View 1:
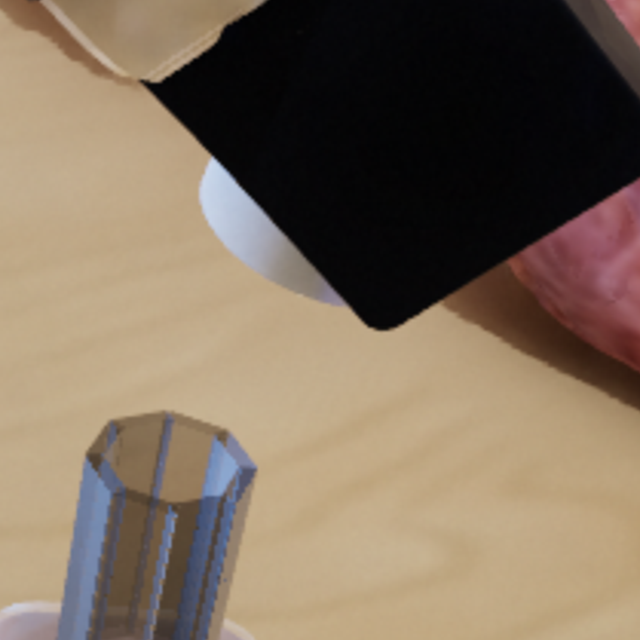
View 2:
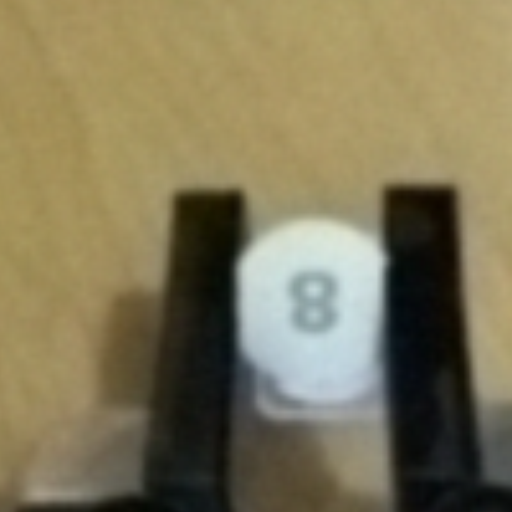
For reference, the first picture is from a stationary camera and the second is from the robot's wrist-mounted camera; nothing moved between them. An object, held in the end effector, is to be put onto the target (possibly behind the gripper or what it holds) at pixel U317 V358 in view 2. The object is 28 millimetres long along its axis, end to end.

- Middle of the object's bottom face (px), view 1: (318, 228)
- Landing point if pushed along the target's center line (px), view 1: (259, 496)
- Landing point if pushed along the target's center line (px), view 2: (341, 307)
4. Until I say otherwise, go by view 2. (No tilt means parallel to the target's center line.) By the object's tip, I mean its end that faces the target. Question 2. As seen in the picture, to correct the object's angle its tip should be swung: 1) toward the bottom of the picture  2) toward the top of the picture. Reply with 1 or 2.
2
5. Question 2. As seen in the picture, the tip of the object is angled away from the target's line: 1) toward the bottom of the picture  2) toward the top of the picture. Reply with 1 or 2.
1
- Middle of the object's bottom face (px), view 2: (323, 328)
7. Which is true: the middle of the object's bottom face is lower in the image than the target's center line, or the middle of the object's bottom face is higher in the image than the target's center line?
Higher
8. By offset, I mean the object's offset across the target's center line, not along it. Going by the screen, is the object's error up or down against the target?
The error is up on the screen.
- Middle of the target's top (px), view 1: (170, 460)
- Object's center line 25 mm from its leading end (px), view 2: (314, 305)
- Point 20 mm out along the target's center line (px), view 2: (300, 380)
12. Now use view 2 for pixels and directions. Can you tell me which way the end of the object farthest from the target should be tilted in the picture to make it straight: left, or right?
Left
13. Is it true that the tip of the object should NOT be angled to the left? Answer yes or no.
yes
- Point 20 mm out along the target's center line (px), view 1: (210, 243)
